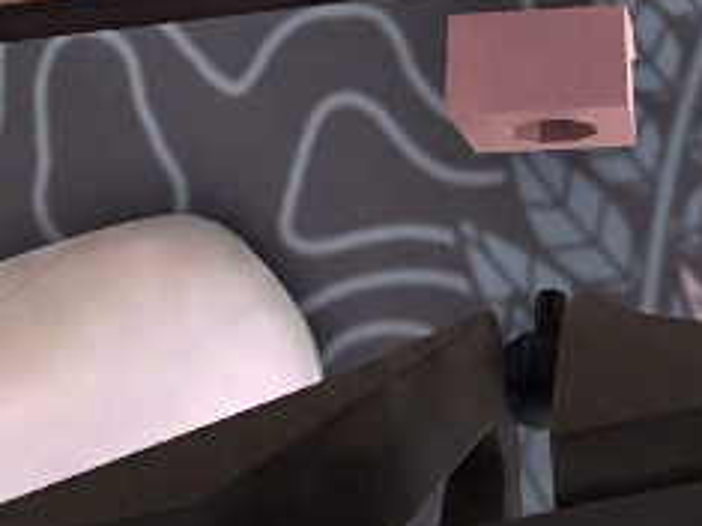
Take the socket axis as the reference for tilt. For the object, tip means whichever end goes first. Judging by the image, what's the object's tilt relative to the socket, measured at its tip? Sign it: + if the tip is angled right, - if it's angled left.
3.8°

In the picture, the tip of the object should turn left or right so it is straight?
left

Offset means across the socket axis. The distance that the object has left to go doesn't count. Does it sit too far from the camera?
Yes.

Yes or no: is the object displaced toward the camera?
No

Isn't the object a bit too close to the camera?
No

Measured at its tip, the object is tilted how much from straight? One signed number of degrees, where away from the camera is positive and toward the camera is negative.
+24.3°

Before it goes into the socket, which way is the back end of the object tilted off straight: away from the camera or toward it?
The back end is tilted 24.3° toward the camera.
